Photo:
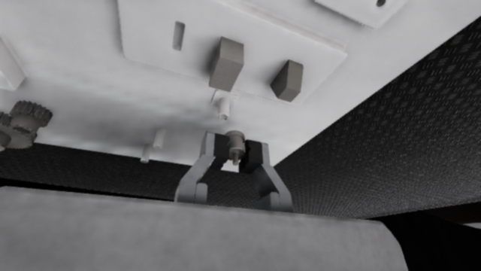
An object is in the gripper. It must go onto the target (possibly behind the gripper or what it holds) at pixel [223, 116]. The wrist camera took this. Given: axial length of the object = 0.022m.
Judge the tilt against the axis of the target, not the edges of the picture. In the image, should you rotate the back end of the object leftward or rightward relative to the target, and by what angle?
Leftward, 4°

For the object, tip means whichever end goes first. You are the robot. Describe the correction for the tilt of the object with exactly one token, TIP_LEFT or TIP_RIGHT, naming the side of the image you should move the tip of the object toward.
TIP_RIGHT

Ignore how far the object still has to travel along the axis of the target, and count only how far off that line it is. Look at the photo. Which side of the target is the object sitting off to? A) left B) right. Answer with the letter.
B

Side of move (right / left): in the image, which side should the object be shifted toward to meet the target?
Left

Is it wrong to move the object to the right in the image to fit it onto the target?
Yes

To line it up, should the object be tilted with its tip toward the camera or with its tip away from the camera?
Tilt it 13° with its tip toward the camera.

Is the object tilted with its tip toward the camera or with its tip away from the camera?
It's tilted 13° with its tip away from the camera.

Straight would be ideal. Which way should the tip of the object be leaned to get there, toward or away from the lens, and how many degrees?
Toward the lens, 13°
